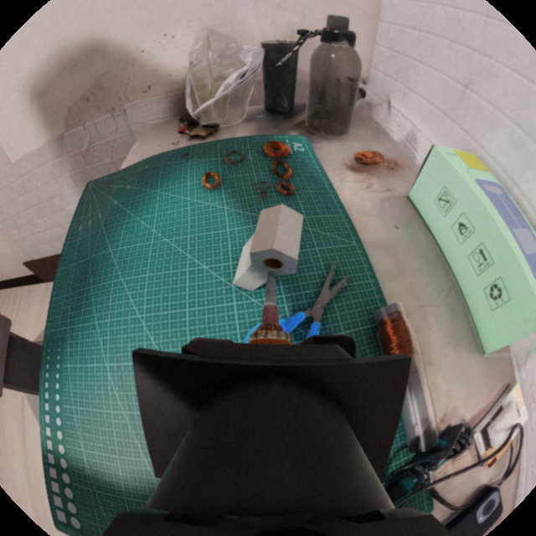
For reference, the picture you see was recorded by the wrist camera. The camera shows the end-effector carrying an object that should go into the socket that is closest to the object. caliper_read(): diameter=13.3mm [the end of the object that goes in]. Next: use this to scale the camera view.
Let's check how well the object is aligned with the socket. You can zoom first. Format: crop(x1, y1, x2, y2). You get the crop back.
crop(210, 250, 310, 350)
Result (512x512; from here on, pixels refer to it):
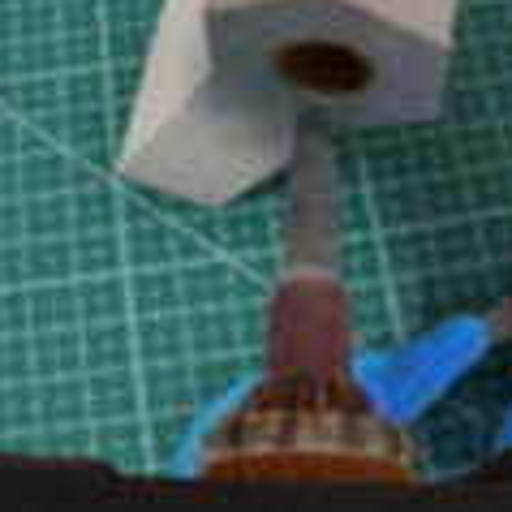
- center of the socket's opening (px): x=324, y=68
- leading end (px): x=313, y=111
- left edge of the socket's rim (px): x=281, y=59
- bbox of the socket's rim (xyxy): [281, 43, 367, 91]
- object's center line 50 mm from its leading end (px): x=308, y=410
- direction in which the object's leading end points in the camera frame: [0.02, -0.87, 0.50]
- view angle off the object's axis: 61°
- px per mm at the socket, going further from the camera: 3.2
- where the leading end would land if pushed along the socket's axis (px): x=318, y=85
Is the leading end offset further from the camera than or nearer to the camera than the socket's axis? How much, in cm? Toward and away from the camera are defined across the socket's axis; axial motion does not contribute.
further, 0.6 cm
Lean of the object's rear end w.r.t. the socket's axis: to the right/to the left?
right
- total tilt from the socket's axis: 9°
